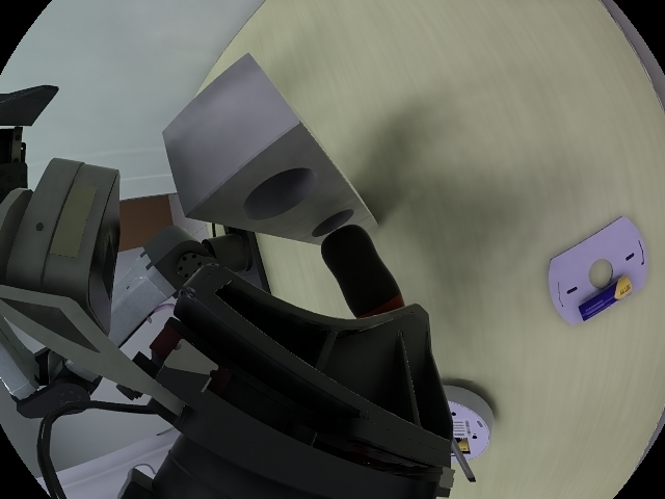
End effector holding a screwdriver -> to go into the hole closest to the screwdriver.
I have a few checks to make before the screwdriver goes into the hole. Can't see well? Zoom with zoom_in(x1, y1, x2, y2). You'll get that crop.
zoom_in(240, 170, 430, 360)
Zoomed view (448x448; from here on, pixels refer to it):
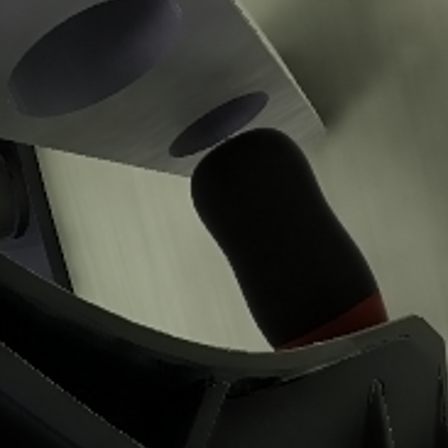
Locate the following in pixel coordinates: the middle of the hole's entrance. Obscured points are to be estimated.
[219, 125]
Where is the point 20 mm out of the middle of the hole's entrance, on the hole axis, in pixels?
[258, 190]
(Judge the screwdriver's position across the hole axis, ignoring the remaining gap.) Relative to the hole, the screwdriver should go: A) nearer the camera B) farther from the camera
B
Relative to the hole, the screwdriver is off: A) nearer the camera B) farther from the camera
A
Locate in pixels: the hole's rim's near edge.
[210, 110]
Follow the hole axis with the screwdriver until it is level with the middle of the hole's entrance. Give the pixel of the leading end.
[213, 118]
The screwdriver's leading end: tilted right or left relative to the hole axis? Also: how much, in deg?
right, 1.4 degrees
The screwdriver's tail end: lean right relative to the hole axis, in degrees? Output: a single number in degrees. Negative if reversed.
-1.4
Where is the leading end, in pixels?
[228, 144]
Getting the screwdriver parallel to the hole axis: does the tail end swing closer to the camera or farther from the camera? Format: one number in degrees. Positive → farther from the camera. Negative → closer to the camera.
0.0
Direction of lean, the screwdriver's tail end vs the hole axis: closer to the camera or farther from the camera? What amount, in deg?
0.0 degrees
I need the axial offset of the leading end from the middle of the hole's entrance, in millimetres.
8 mm
